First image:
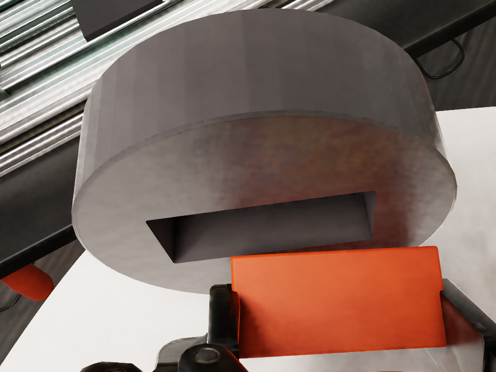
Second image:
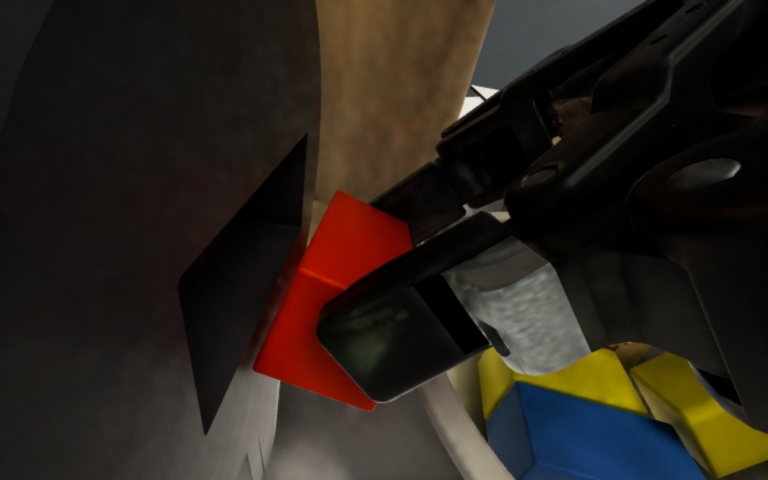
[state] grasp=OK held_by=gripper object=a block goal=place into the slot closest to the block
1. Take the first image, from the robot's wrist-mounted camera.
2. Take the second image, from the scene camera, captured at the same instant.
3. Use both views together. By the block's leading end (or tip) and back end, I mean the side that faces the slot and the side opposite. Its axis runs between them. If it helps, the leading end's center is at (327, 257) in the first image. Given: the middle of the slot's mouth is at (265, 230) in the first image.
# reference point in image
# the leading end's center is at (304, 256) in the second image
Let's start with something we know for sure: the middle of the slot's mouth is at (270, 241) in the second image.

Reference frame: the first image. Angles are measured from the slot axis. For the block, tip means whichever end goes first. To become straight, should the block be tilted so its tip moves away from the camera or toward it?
It should be tilted so its tip moves away from the camera.

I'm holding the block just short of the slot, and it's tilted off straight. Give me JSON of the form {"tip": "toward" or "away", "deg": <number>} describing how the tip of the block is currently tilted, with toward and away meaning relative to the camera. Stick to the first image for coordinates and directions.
{"tip": "toward", "deg": 16}

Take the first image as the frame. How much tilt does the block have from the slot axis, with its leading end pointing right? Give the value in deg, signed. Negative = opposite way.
3

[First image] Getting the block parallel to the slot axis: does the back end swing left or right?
right

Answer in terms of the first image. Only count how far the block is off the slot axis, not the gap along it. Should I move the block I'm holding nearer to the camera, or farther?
I should move it nearer.

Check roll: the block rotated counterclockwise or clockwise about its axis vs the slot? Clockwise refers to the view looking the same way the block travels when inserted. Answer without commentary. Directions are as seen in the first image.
clockwise
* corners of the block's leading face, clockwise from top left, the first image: (230, 255), (438, 244), (409, 258), (230, 267)
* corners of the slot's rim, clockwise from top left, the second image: (307, 131), (301, 229), (204, 438), (176, 281)
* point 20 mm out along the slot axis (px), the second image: (367, 257)
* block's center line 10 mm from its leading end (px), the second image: (338, 271)
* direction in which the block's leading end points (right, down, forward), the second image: [-0.89, -0.41, -0.18]
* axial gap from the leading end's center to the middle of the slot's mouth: 4 mm
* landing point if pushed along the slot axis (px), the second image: (289, 254)
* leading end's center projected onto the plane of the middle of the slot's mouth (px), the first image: (325, 244)
